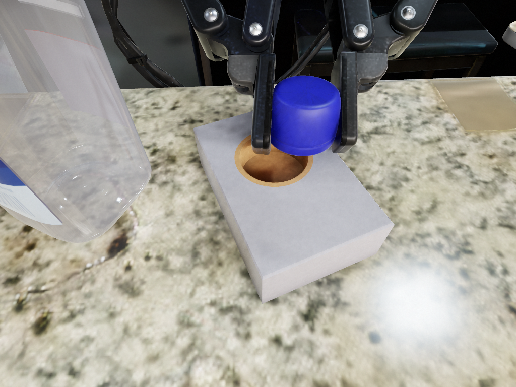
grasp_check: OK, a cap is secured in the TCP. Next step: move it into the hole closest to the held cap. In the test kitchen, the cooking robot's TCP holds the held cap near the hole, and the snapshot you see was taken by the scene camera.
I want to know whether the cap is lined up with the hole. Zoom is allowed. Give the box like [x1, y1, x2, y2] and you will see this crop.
[200, 20, 430, 250]
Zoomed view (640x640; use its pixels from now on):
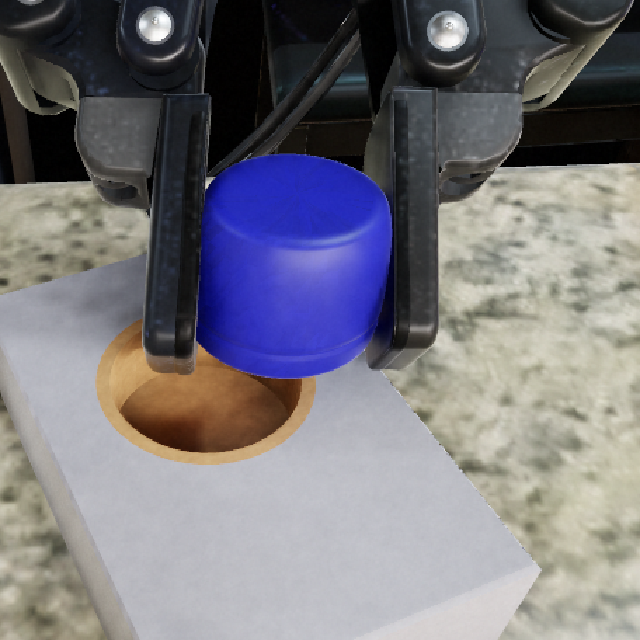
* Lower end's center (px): (279, 323)
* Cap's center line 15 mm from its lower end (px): (288, 244)
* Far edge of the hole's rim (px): (213, 312)
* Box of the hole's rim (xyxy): [109, 313, 301, 452]
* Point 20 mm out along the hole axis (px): (209, 288)
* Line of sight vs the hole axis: 44°
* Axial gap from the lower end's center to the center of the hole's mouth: 10.4 mm
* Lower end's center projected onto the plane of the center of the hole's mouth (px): (273, 368)
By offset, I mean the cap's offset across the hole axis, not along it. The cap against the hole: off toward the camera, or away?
away
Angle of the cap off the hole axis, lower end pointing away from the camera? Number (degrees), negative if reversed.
-4
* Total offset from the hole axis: 12.0 mm
